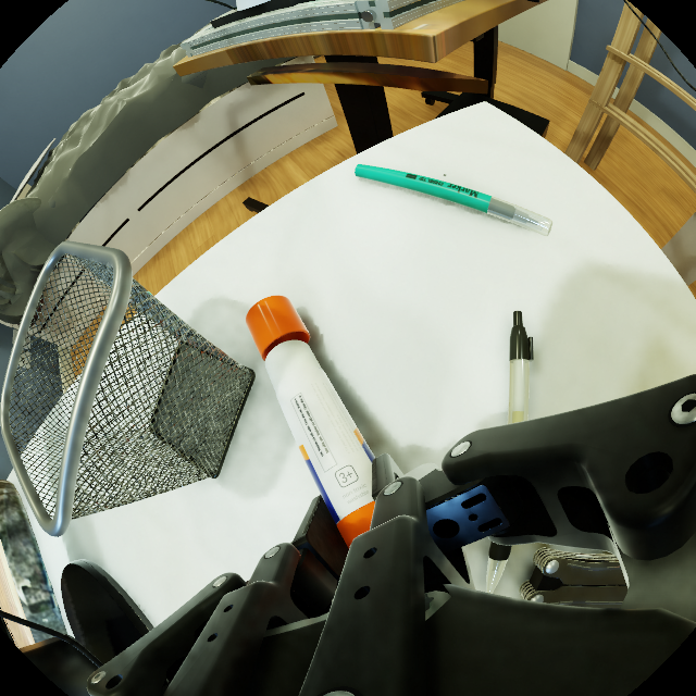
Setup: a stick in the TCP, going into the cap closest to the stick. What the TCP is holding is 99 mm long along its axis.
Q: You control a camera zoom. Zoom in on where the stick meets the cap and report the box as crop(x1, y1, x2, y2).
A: crop(170, 320, 420, 570)
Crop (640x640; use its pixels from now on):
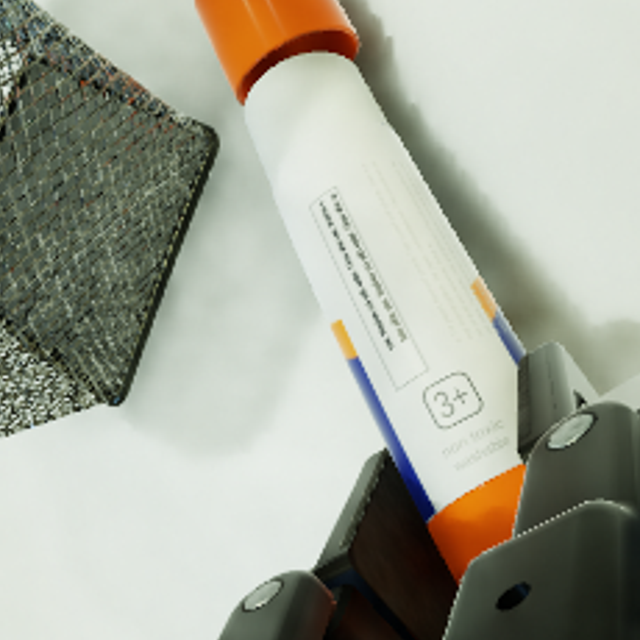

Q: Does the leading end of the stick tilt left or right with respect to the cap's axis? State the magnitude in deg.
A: right, 2°

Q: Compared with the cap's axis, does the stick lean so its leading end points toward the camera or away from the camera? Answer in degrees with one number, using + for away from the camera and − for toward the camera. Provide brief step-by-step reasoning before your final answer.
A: If it were straight, the stick would be seen about 65° from end-on
It's seen about 48° from end-on
Its back end leans 65 - 48 = 17° toward the camera, so its leading end points away from the camera
Answer: 17

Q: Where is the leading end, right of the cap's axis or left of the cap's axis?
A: left

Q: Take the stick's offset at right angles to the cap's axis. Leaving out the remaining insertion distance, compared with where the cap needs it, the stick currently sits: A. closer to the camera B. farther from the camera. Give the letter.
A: B
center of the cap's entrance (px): (299, 71)
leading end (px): (303, 100)
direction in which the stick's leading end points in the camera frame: [-0.45, -0.65, 0.61]
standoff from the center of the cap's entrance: 5.0 mm
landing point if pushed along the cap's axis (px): (293, 80)
